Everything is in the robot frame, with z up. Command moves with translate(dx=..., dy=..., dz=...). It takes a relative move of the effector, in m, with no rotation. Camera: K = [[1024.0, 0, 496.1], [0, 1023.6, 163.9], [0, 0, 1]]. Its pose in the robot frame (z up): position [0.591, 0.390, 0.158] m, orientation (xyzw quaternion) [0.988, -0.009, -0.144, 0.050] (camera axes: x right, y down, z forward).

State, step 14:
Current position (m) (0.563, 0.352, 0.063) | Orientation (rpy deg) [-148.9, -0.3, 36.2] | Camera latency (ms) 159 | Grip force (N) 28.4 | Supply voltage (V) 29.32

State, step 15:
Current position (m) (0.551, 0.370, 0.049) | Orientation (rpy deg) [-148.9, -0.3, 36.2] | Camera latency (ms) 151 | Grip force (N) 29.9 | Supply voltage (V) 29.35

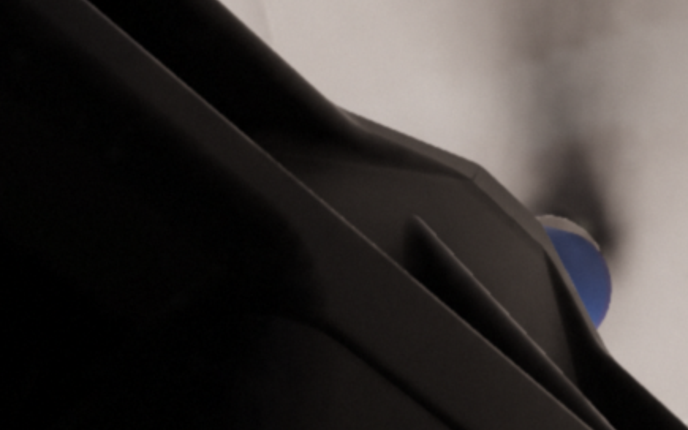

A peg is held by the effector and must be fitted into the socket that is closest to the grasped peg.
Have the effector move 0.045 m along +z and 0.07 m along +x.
translate(dx=0.070, dy=0.000, dz=0.045)
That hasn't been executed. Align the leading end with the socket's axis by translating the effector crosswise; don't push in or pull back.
translate(dx=-0.003, dy=0.001, dz=0.000)
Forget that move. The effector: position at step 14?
(0.563, 0.352, 0.063)
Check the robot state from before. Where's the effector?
(0.551, 0.370, 0.049)
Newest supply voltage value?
29.35 V
